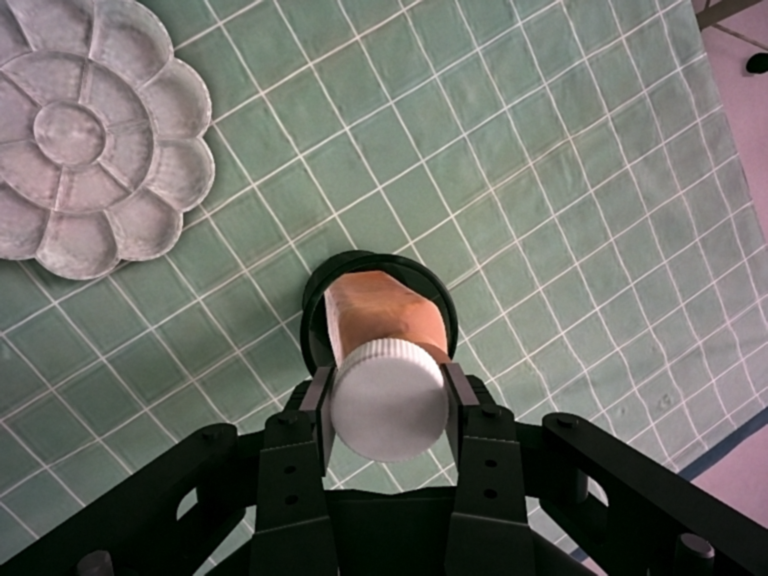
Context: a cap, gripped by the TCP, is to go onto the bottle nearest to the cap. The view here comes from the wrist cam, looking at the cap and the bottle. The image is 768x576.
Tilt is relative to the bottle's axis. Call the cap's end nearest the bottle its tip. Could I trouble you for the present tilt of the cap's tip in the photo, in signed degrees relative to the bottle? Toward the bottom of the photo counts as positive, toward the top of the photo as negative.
-2°
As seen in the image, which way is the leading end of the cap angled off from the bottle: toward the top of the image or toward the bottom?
top
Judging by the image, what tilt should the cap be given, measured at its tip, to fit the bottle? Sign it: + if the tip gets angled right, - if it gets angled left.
-12°
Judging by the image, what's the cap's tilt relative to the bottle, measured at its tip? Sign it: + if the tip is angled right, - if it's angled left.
12°
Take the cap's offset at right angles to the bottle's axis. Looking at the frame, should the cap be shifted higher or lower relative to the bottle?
Lower
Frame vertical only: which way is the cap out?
Toward the top
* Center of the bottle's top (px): (415,384)
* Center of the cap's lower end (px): (388,390)
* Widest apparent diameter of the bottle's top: 89 px
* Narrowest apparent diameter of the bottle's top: 80 px
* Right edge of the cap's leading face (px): (443,390)
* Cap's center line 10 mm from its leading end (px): (389,403)
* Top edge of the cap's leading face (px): (389,337)
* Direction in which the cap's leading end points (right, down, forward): [0.00, -0.20, 0.98]
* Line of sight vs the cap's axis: 26°
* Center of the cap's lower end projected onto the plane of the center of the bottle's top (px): (385,383)
